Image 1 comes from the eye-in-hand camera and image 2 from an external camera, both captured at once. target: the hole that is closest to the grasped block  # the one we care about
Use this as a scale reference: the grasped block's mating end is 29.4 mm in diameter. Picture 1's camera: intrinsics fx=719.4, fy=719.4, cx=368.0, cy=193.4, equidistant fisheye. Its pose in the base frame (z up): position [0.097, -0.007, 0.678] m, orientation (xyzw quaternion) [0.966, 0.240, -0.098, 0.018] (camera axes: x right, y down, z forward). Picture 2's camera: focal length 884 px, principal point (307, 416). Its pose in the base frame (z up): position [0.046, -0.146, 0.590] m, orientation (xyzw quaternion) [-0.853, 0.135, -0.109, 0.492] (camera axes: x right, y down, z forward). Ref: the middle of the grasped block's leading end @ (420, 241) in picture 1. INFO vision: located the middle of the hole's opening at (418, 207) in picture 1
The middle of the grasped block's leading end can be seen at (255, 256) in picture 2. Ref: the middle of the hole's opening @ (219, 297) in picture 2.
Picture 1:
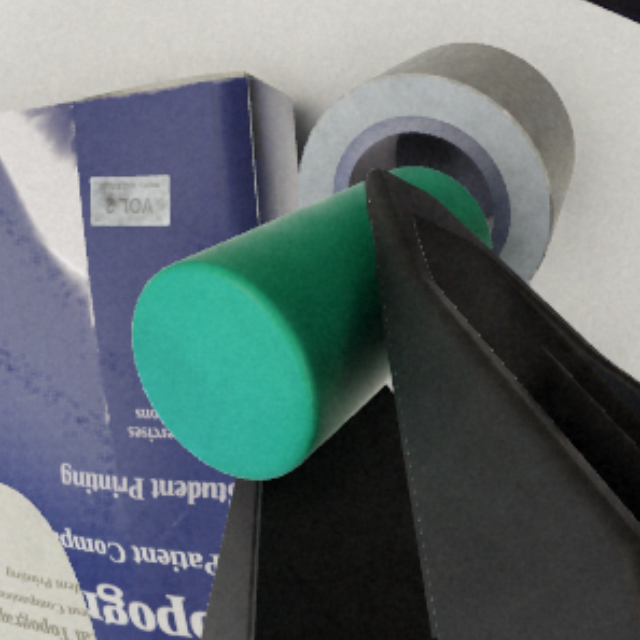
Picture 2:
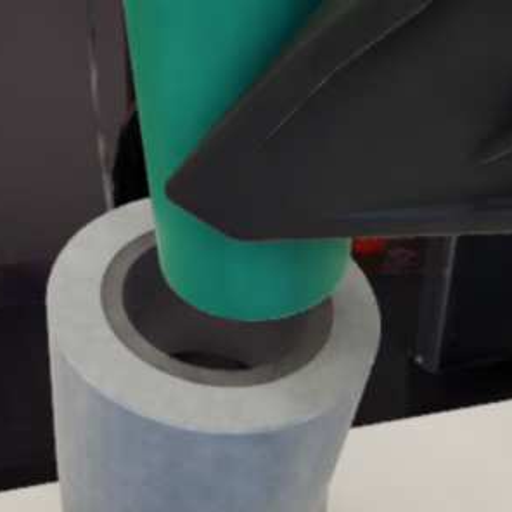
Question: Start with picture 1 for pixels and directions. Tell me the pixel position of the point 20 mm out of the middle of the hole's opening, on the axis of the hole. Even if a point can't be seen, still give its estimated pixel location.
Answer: (384, 247)
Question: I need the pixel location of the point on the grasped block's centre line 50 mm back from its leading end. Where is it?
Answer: (262, 341)
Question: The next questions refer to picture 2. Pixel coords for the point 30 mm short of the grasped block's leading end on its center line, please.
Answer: (247, 75)
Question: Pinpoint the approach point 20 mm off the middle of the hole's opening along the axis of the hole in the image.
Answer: (233, 198)
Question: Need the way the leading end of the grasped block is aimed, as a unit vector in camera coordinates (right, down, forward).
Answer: [-0.01, 0.63, 0.78]
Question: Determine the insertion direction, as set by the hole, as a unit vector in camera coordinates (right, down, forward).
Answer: [-0.18, 0.61, 0.77]
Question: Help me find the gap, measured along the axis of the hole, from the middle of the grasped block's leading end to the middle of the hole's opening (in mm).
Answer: 10 mm
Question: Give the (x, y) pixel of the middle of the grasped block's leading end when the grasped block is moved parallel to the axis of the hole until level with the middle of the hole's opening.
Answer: (247, 301)
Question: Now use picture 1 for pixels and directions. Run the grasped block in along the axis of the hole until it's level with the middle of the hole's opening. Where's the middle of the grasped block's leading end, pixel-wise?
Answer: (435, 222)
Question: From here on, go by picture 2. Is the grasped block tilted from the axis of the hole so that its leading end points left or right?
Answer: right
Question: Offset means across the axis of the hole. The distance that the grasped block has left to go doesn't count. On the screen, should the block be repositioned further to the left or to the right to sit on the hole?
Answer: It should be repositioned further to the left.
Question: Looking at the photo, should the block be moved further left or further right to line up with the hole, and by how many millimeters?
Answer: Further left, 5 mm
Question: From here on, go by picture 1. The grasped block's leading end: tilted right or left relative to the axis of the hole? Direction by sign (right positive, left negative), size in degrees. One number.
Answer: 7
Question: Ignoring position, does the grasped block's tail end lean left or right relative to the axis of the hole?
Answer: left
